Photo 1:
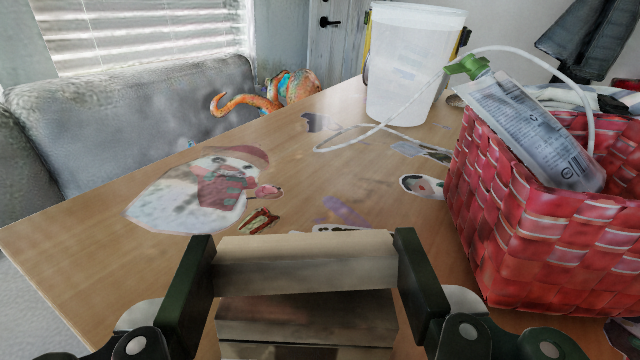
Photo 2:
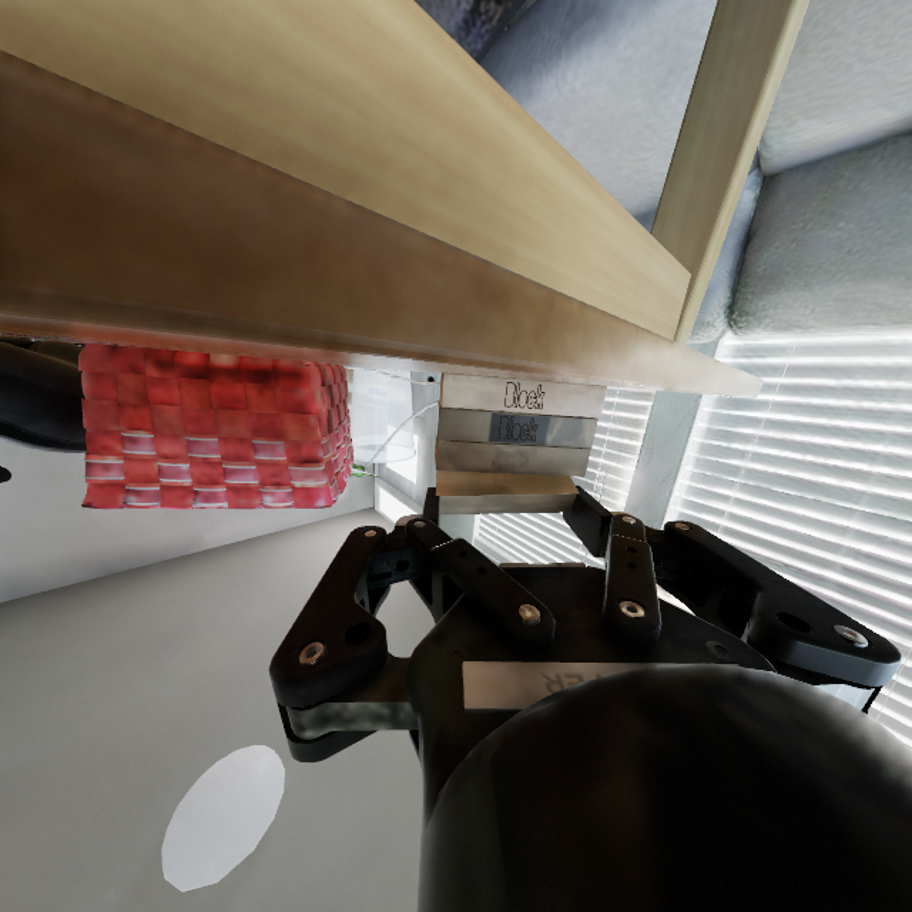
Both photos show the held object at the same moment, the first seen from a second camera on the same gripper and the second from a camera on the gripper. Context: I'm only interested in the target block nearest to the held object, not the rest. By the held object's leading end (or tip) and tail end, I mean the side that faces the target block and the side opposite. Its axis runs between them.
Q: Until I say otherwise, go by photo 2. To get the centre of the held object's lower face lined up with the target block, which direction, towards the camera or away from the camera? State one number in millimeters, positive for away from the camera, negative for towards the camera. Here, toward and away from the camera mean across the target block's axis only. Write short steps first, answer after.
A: Photo 2: leading end at [504, 479], target block at [506, 466]
Photo 1: leading end at [307, 275], target block at [308, 297]
Let g be the gap along the axis, d the offset away from photo 2's camera, and s the offset to the right in photo 2
s ≈ 0.0 mm
In photo 2 it looks 7.1 mm out along the axis: 0.96 g - 0.29 d = 7.1
In photo 1 it looks 8.5 mm out along the axis: 0.56 g + 0.78 d - 0.27 s = 8.5
Solving: g = 8.8 mm, d = 4.6 mm
=> -4.6
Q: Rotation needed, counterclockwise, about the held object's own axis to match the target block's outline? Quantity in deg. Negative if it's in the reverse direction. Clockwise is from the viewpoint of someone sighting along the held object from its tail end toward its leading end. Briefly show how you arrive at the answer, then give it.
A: Across its leading end, its midline runs from [436, 480] to [571, 478]
Matched to the target block, that would run from [436, 482] to [570, 475]
So it's rolled about 3° counterclockwise
=> -3
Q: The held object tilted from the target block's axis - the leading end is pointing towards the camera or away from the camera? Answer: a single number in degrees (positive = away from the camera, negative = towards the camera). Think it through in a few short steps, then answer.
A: Leading end at [504, 479]
10 mm back along its center line: [502, 492]
If it were straight, that would be at [502, 495]
The difference has a component of 2.4 px away from the camera
At about 0.68 px/mm, that's 2.4 / 0.68 = 3.5 mm
Its tail end leans asin(3.5 / 10) = 20° that way, so its leading end points towards the camera
=> -20
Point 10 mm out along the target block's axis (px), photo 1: [310, 282]
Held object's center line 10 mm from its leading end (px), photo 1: [306, 254]
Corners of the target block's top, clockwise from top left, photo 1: [229, 269], [389, 278], [400, 329], [212, 320]
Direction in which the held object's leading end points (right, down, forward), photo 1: [0.03, 0.97, 0.25]
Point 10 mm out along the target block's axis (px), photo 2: [503, 483]
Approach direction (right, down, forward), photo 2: [0.08, -0.96, -0.27]
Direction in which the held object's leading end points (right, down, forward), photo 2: [0.01, -0.81, -0.59]
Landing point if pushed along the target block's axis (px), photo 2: [506, 463]
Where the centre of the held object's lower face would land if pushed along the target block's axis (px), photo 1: [306, 288]
